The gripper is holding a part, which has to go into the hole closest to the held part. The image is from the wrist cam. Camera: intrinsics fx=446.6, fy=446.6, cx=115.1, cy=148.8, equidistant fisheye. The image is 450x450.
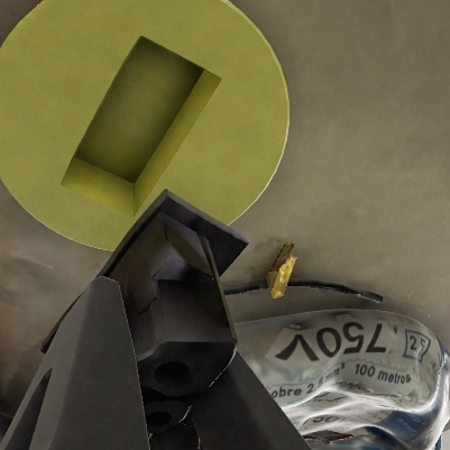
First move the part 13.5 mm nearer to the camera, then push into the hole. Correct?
No. Swing the part's rear end 6.0° to the left and 7.7° further from the camera, pivoting on its leading end. Turn it 7.0° anticlockwise, as seen from its rear end. Then make that move, and push it straight in.
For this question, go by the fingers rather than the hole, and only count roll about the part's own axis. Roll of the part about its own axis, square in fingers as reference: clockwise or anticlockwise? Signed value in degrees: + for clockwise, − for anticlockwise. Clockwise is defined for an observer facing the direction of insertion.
7.0
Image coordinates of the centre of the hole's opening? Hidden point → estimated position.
(135, 134)
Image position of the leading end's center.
(137, 295)
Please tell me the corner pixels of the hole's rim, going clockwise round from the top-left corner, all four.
(138, 33), (223, 78), (133, 217), (58, 184)
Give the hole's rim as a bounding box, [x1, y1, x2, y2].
[58, 33, 223, 217]
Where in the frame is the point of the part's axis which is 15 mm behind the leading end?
(147, 355)
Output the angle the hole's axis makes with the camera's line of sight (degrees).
26.4°
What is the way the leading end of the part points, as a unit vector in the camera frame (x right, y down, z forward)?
[-0.06, -0.35, 0.93]
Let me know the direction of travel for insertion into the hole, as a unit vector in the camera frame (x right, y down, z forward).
[0.05, -0.47, 0.88]
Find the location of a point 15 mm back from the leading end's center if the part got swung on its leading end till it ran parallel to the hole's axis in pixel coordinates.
(137, 363)
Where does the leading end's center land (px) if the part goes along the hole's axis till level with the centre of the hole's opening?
(138, 183)
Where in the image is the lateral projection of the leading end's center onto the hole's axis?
(134, 238)
